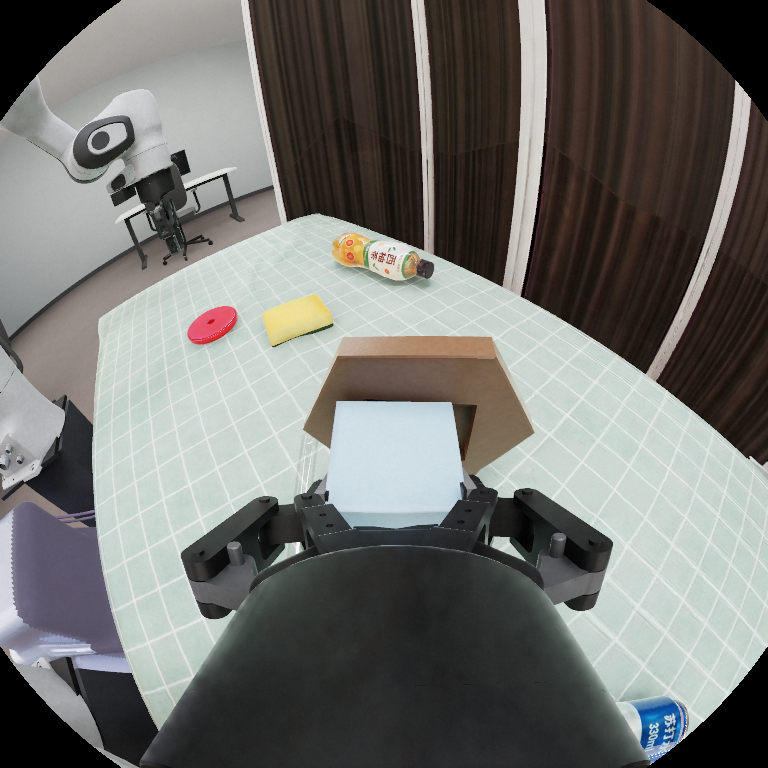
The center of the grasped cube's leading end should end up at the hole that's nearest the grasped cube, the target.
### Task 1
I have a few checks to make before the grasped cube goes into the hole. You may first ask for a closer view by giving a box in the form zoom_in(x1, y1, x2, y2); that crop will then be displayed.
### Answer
zoom_in(240, 330, 510, 600)
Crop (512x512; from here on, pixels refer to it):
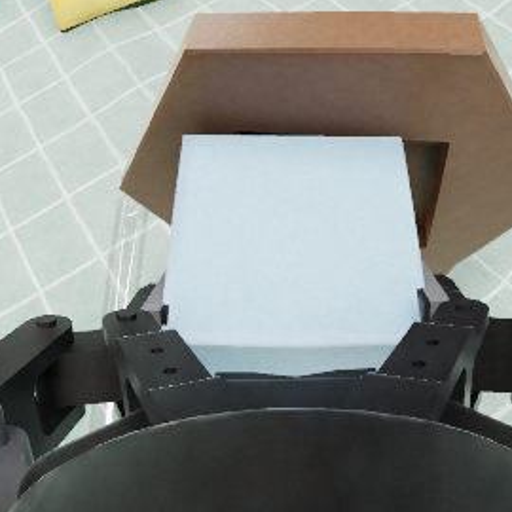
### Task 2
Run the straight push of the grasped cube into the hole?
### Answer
No. Tilt the grasped cube's back end 4.5 degrees left and 2.7 degrees away from the camera, pivoting on its leading end. Move the grasped cube 15.8 mm right and 3.5 mm away from the camera. Then slide it straight in.
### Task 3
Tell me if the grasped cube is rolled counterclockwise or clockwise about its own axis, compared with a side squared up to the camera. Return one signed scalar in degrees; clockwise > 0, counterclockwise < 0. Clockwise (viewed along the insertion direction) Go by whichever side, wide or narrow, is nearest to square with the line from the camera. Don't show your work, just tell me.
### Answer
-2.2
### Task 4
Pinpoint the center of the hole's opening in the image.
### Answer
(337, 197)
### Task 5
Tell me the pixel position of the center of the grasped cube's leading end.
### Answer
(291, 199)
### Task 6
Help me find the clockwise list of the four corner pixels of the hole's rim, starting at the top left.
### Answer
(221, 131), (452, 133), (426, 248), (249, 244)
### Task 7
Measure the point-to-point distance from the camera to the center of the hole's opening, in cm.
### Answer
21.6 cm
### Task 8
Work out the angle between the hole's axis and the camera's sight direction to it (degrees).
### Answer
56.6
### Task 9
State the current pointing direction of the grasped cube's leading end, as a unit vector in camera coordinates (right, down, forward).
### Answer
[0.01, -0.71, 0.71]
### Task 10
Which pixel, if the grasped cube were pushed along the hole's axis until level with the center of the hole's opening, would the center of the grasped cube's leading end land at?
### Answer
(292, 189)
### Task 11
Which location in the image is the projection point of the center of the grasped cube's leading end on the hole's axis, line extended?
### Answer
(336, 207)
